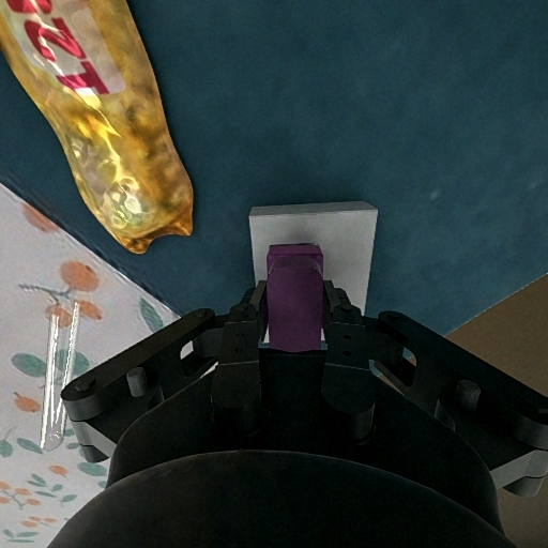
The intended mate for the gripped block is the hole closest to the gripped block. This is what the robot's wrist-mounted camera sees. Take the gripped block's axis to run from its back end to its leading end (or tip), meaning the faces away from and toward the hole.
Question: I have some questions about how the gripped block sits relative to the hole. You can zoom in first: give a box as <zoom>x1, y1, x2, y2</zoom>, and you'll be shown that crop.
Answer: <zoom>200, 200, 370, 370</zoom>
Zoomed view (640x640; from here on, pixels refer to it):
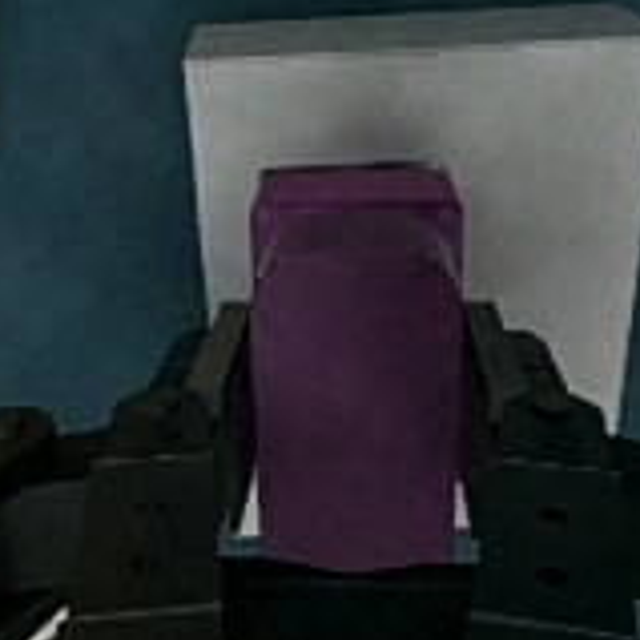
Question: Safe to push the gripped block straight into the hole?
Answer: No. Swing the gripped block's back end 4 degrees right and 8 degrees farther from the camera, pivoting on its leading end. Then slide it straight in.
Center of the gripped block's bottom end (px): (356, 345)
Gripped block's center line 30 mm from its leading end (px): (356, 428)
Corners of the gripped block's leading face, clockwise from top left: (261, 171), (452, 169), (442, 502), (273, 499)
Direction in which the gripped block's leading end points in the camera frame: [0.08, -0.33, 0.94]
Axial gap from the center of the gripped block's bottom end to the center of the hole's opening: 5.2 mm
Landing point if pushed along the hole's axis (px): (354, 330)
